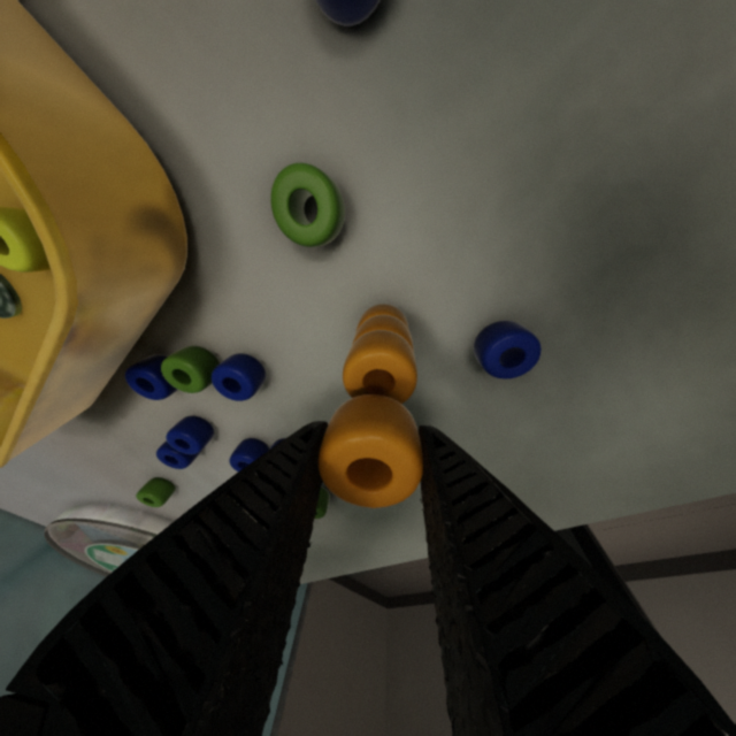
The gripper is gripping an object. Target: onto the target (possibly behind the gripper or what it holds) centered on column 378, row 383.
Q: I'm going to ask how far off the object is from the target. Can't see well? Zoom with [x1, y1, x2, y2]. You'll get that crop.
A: [290, 300, 490, 500]
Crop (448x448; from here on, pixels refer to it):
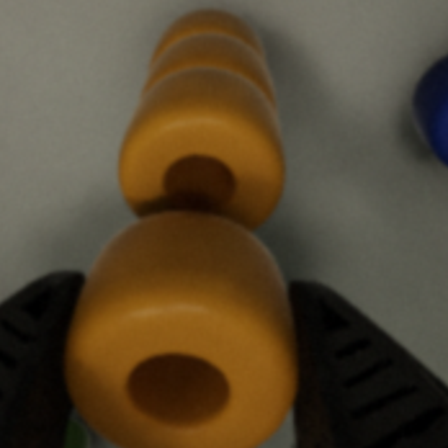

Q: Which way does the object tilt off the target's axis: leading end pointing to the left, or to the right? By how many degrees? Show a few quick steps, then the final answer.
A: Leading end at x=186, y=283
10 mm back along its center line: x=182, y=334
If it were straight, that would be at x=180, y=340
The difference has a component of 1.3 px to the right
At about 7.76 px/mm, that's 1.3 / 7.76 = 0.2 mm
Its tail end leans asin(0.2 / 10) = 1° that way, so its leading end points to the left
So: 1° left

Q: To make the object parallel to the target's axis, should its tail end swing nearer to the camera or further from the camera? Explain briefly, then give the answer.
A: If it were straight, the object would be seen about 46° from end-on
It's seen about 39° from end-on
Its tail end leans 46 - 39 = 7° nearer to the camera, so its leading end points further from the camera
So: further

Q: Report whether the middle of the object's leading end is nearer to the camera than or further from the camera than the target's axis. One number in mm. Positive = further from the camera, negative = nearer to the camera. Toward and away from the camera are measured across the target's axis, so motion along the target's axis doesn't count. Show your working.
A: Leading end at x=186, y=283, target at x=199, y=187
Gap along the axis ≈ 12.9 mm
Pushed straight on, it lands at x=192, y=226
Its miss has a component of 39.9 px further from the camera
Scale that way ≈ 4.85 px/mm
Offset = 39.9 / 4.85 = 8.2 mm
So: 8.2

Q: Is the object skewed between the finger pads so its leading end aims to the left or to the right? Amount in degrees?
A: 0°
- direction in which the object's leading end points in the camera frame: [0.07, -0.41, 0.91]
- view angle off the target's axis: 35°
